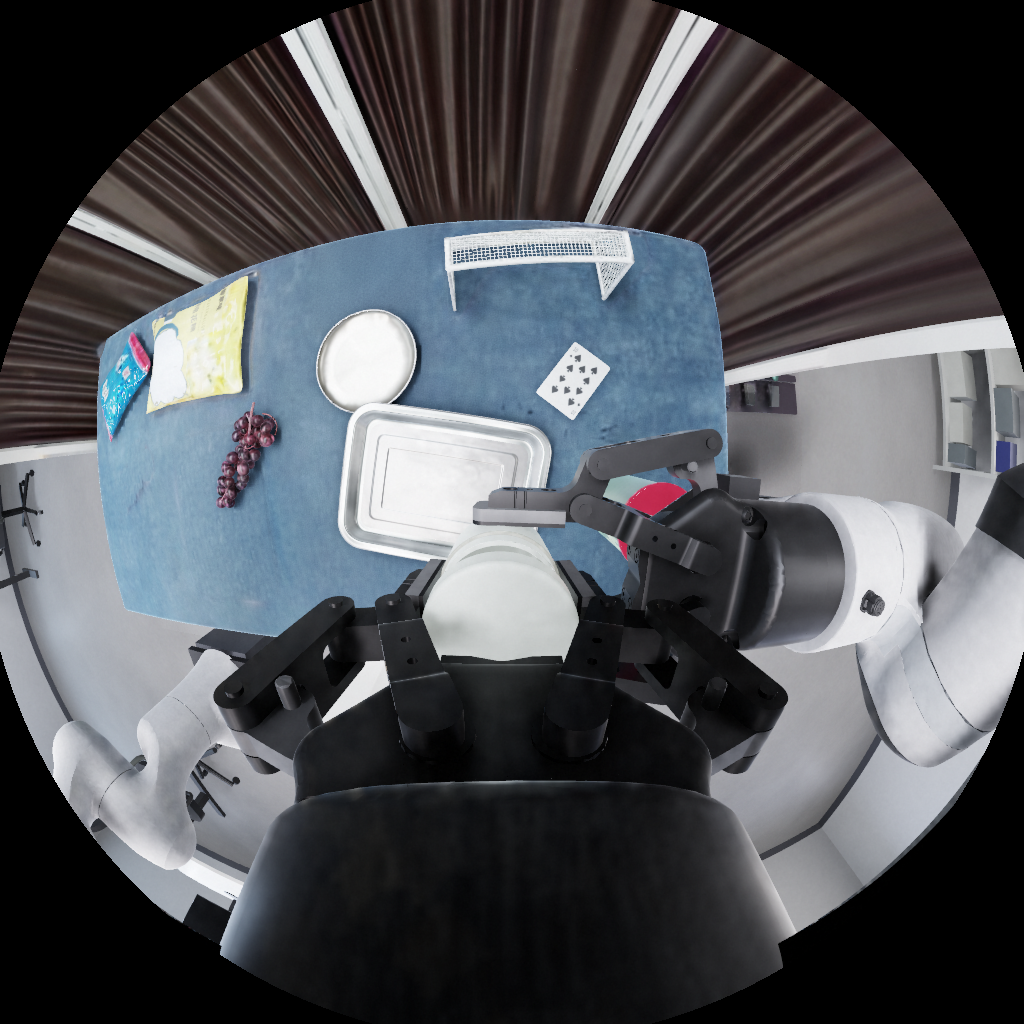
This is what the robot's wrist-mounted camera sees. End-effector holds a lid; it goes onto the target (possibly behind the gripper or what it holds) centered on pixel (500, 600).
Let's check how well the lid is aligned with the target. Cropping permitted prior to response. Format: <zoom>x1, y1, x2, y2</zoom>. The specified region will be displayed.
<zoom>380, 440, 640, 700</zoom>
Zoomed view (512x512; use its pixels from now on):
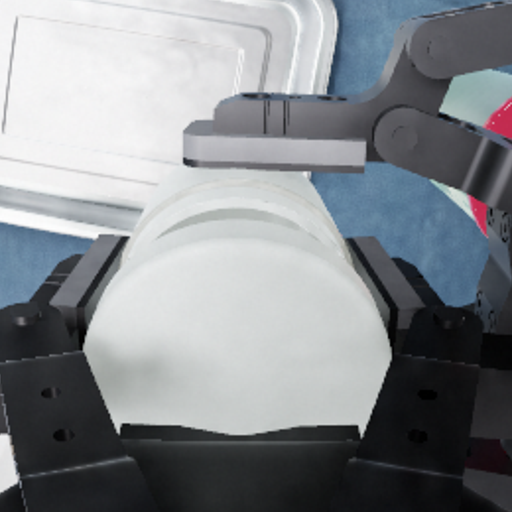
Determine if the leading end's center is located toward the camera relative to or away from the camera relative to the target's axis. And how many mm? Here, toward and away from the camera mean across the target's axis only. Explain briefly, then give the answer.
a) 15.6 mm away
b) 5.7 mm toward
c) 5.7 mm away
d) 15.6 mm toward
Leading end at [237, 356], target at [236, 315]
Gap along the axis ≈ 5.4 mm
Pushed straight on, it lands at [236, 343]
Its miss has a component of 27.4 px away from the camera
Scale that way ≈ 4.81 px/mm
Offset = 27.4 / 4.81 = 5.7 mm
Final answer: c
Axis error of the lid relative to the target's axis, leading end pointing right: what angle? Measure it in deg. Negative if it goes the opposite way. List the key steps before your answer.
Leading end at [237, 356]
10 mm back along its center line: [237, 385]
If it were straight, that would be at [237, 383]
The difference has a component of 0.3 px left
At about 5.96 px/mm, that's 0.3 / 5.96 = 0.1 mm
Its tail end leans asin(0.1 / 10) = 1° that way, so its leading end points right
Final answer: 1
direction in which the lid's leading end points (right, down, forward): [-0.03, -0.22, 0.97]
